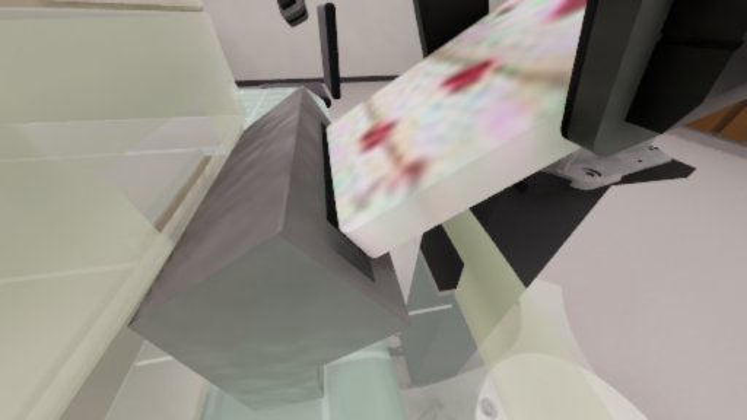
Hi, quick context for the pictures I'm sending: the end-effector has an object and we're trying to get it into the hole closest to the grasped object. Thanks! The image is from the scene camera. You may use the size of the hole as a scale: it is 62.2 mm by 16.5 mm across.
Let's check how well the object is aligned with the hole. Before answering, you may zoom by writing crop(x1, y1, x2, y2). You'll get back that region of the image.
crop(260, 10, 670, 420)
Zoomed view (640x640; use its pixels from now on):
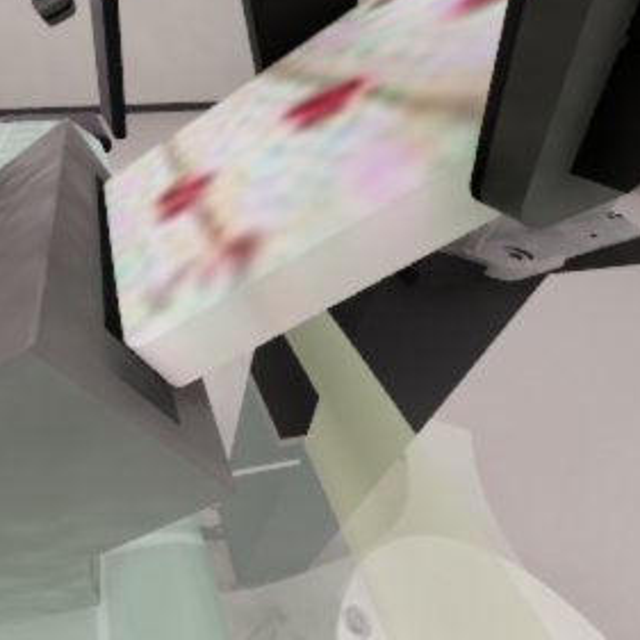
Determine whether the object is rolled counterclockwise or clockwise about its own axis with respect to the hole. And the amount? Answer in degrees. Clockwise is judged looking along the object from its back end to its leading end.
counterclockwise, 1°
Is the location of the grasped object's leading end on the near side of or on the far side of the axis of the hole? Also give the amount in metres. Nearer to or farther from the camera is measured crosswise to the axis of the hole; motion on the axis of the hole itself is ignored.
near side, 0.0074 m
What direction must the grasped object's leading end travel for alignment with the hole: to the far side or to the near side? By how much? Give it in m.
far side, 0.0074 m
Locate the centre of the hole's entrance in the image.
[123, 253]
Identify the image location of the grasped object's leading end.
[127, 264]
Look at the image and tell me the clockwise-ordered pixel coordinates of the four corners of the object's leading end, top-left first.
[100, 185], [128, 222], [170, 392], [124, 351]
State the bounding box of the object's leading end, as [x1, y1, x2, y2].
[100, 185, 170, 392]
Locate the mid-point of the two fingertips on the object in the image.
[395, 100]
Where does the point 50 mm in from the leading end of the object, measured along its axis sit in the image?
[365, 113]
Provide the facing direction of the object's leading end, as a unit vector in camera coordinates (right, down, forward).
[-0.85, 0.50, 0.19]
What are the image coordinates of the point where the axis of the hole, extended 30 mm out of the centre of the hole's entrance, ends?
[244, 175]
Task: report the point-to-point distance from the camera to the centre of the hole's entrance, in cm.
8.1 cm
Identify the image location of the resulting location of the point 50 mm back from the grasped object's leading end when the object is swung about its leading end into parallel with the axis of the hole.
[367, 111]
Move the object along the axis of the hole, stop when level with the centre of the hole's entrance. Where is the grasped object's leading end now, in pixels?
[121, 268]
